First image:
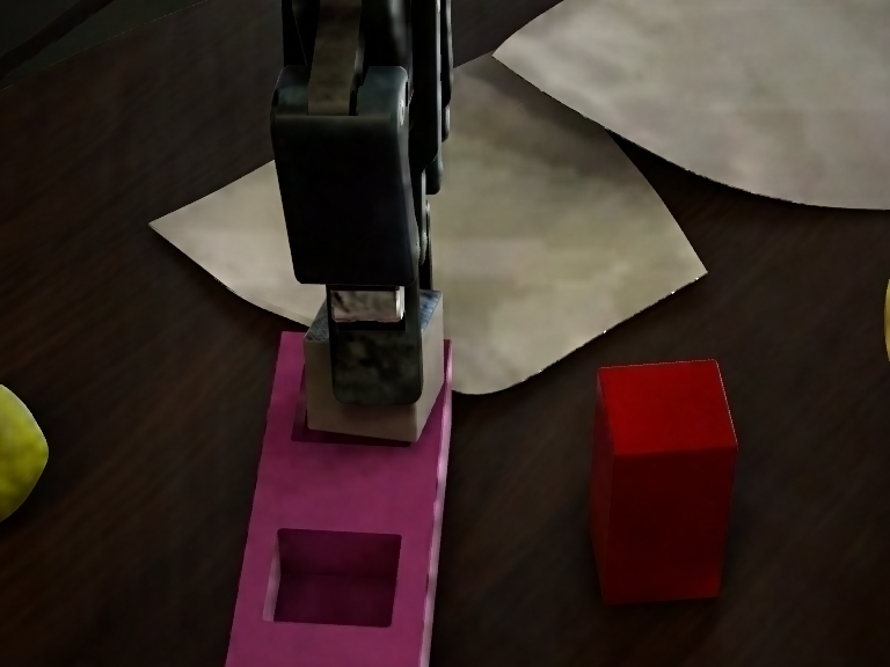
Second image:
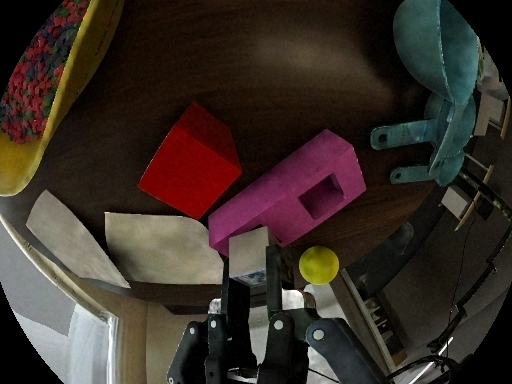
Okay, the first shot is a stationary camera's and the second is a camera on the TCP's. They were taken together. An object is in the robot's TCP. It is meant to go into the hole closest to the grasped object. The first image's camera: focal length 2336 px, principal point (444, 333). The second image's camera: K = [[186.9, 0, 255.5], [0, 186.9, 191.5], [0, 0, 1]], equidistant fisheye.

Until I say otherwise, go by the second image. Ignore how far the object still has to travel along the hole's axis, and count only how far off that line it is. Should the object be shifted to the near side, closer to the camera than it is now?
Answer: No

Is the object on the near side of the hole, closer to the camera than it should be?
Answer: Yes

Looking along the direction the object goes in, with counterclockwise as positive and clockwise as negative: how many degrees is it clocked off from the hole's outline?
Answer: -10.0°

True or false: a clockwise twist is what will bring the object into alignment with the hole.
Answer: False

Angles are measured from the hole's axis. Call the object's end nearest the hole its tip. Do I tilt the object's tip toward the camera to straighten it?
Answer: No.

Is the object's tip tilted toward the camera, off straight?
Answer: Yes.

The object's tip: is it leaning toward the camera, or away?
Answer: toward

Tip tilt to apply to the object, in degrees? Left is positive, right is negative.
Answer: +7.4°

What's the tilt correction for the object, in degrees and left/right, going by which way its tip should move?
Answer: 7.4° left

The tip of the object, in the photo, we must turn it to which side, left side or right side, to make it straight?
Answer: left
